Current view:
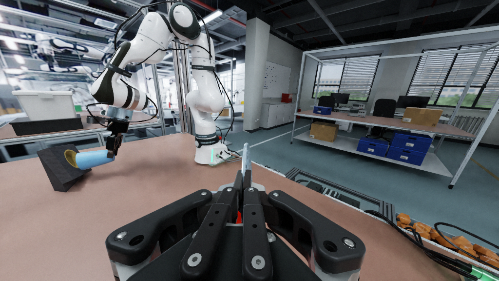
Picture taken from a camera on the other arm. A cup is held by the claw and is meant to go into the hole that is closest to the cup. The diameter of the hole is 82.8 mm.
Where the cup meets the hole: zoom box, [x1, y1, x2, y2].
[40, 100, 140, 200]
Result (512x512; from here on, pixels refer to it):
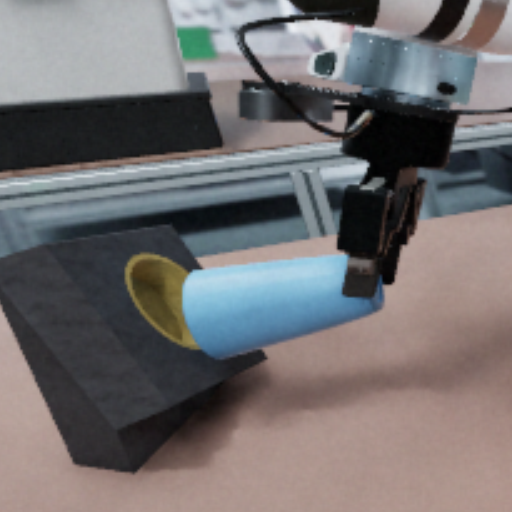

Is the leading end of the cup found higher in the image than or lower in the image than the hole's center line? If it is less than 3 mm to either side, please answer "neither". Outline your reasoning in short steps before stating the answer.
Leading end at [209, 315], hole at [176, 301]
Gap along the axis ≈ 12.6 mm
Pushed straight in, it lands at [191, 322]
Its miss has a component of 25.3 px toward the bottom of the picture
Scale that way ≈ 1.27 px/mm
Offset = 25.3 / 1.27 = 19.9 mm
Final answer: lower

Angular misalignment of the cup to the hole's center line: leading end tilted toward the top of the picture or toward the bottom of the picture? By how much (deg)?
14° up

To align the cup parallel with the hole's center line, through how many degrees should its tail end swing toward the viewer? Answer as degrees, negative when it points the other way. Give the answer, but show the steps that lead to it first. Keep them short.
If it were straight, the cup would be seen about 66° from end-on
It's seen about 70° from end-on
Its tail end leans 70 - 66 = 4° away from the viewer, so its leading end points toward the viewer
Final answer: 4

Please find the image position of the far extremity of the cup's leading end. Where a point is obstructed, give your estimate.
[230, 306]

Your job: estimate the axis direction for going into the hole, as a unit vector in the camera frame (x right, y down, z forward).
[-0.82, 0.42, -0.38]

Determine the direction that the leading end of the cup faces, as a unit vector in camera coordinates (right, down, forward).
[-0.85, 0.21, -0.48]

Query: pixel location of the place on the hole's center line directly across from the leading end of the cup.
[195, 294]

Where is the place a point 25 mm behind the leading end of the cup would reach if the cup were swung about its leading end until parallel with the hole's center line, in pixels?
[245, 301]
